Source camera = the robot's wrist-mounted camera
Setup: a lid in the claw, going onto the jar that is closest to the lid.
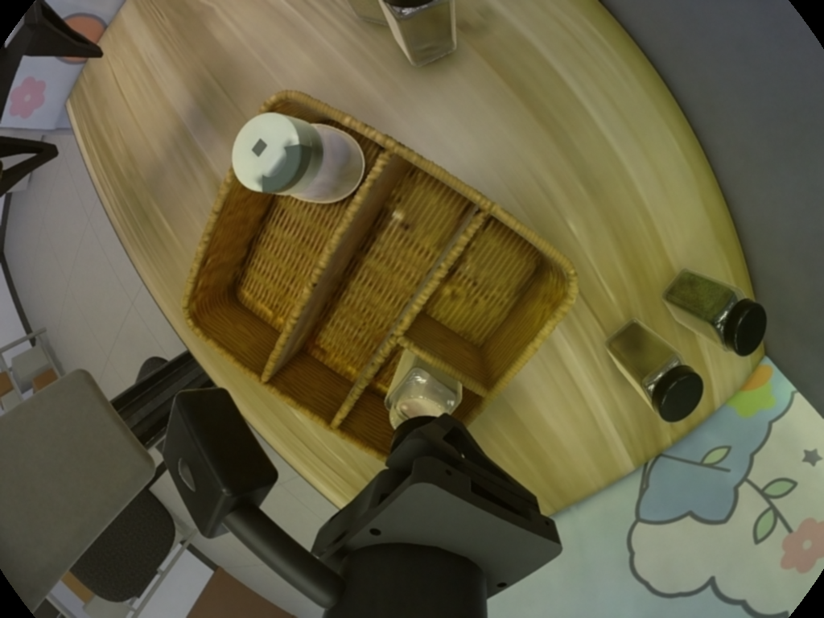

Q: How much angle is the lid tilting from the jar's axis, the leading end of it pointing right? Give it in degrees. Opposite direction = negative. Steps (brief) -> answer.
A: Leading end at [426, 442]
10 mm back along its center line: [426, 453]
If it were straight, that would be at [425, 453]
The difference has a component of 1.1 px right
At about 1.69 px/mm, that's 1.1 / 1.69 = 0.7 mm
Its tail end leans asin(0.7 / 10) = 4° that way, so its leading end points left
Final answer: -4
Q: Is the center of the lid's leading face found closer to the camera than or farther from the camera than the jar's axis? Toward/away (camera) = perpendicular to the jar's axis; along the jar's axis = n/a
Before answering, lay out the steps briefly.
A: Leading end at [426, 442], jar at [418, 420]
Gap along the axis ≈ 12.0 mm
Pushed straight on, it lands at [428, 431]
Its miss has a component of 9.3 px farther from the camera
Scale that way ≈ 1.21 px/mm
Offset = 9.3 / 1.21 = 7.7 mm
Final answer: Farther
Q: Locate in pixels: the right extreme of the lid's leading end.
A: [461, 446]
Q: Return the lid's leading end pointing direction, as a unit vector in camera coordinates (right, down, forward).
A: [0.07, -0.31, 0.95]
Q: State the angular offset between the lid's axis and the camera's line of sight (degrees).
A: 41 deg
